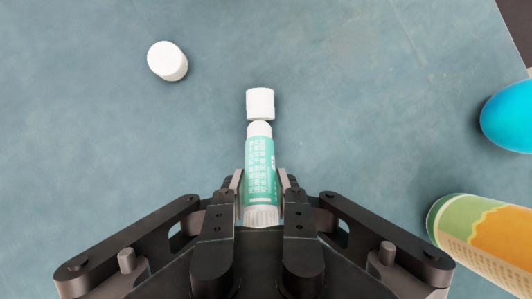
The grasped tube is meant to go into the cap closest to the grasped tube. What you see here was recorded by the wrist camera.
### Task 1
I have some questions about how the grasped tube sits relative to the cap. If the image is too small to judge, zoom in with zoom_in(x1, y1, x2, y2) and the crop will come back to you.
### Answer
zoom_in(200, 90, 330, 220)
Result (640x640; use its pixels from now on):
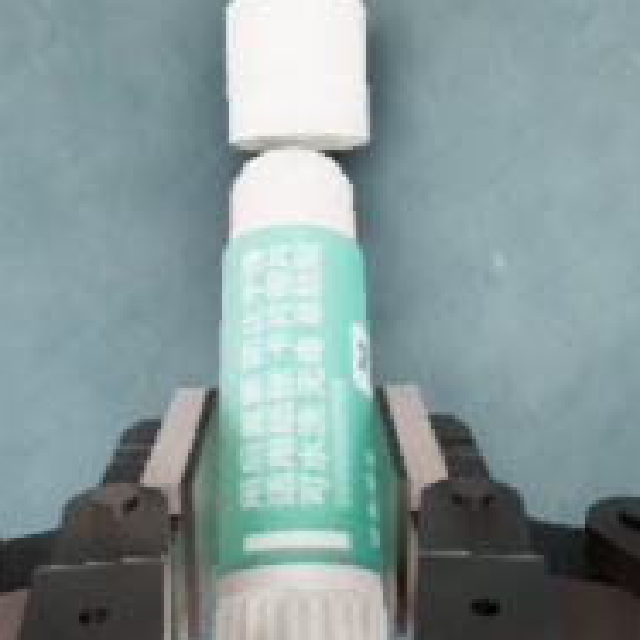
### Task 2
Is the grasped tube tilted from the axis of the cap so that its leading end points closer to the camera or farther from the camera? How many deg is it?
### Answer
farther, 29.5°
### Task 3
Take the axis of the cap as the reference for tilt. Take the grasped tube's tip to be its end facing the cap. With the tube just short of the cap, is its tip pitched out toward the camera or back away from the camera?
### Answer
Back away from the camera
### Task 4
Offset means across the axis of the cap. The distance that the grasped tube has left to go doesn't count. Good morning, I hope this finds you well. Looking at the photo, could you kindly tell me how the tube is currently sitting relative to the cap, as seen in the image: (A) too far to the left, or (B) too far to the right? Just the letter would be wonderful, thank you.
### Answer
A
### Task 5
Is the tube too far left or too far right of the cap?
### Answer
left
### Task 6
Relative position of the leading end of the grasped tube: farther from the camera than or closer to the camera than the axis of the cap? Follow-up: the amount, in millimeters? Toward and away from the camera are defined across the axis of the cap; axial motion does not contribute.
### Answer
Unclear from this view: probably between 19 mm closer and 1 mm farther. I'd look again from closer, or from another side.
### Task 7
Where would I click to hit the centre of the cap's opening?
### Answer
(299, 143)
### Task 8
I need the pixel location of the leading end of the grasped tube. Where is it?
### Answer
(291, 178)
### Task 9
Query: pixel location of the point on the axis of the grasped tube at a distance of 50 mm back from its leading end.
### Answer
(296, 441)
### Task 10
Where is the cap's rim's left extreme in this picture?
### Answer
(239, 145)
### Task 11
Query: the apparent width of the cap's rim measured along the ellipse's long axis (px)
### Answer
118 px
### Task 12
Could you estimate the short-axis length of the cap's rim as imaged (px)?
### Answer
15 px
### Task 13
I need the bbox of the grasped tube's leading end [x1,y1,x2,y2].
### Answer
[240, 148, 343, 207]
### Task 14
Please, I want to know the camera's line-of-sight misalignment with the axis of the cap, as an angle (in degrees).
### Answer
82.7°
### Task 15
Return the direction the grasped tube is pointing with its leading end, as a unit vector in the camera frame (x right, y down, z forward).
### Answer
[-0.03, -0.88, 0.47]
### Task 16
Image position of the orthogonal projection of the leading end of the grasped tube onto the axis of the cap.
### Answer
(300, 179)
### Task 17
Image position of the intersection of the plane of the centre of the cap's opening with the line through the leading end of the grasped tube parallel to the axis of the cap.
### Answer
(290, 142)
